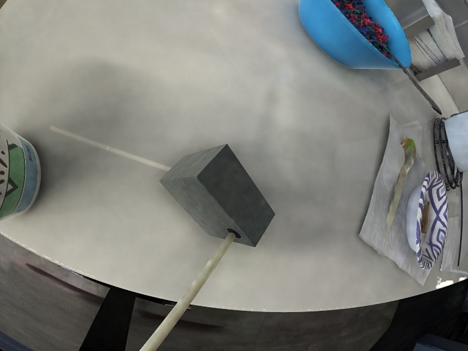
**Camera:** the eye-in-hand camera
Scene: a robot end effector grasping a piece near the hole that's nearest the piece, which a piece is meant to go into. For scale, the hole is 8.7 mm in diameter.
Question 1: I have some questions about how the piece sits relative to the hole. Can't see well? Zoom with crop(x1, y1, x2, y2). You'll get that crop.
crop(180, 190, 280, 290)
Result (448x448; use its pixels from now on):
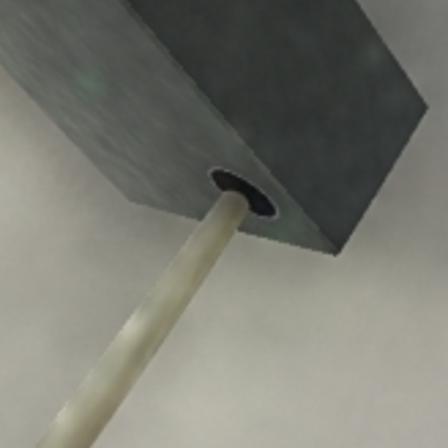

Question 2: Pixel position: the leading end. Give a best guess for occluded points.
[238, 197]

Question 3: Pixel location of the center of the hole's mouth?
[243, 193]

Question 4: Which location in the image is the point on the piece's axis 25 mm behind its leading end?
[117, 370]

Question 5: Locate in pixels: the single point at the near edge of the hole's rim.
[250, 183]

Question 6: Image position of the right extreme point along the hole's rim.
[275, 215]

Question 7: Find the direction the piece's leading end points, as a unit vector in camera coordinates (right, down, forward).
[0.49, -0.57, 0.66]

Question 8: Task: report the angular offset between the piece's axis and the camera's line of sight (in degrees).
62 deg

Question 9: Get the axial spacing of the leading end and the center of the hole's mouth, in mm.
0.7 mm

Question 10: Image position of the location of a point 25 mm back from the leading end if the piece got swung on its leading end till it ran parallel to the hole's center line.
[111, 375]

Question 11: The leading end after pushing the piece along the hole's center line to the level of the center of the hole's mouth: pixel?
[242, 192]

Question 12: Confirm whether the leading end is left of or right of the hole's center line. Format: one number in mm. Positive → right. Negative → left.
-0.2

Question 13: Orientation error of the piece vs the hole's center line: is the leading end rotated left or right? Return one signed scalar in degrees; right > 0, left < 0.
-1

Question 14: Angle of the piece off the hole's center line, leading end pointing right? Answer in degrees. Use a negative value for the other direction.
-1

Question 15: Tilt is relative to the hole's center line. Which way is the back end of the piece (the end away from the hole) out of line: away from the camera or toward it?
Toward it

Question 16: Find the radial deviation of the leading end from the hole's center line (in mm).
0.2 mm
